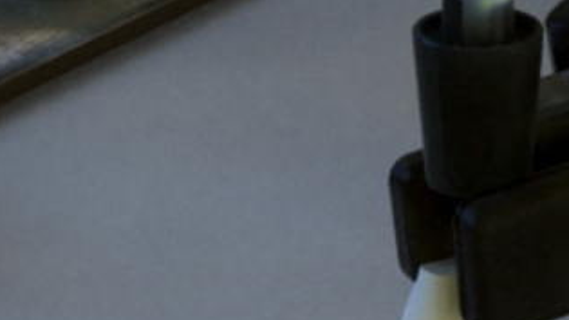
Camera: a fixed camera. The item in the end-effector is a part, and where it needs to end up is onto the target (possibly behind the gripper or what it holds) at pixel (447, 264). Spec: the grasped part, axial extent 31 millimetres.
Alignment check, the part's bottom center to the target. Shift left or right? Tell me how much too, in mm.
Left, 4.5 mm
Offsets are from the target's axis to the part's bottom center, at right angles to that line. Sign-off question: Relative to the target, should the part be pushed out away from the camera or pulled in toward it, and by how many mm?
Out away from the camera, 3.5 mm
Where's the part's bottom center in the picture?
[478, 180]
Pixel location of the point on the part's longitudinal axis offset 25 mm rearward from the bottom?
[477, 18]
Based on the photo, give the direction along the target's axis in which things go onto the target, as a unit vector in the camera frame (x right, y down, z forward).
[0.03, 0.91, 0.40]
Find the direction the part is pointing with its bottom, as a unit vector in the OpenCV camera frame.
[0.03, 0.92, 0.40]
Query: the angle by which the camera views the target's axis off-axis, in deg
66.6 deg
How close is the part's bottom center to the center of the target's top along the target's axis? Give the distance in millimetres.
15.0 mm
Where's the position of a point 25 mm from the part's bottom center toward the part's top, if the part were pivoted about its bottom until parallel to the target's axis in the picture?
[477, 19]
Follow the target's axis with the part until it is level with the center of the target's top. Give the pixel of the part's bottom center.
[478, 273]
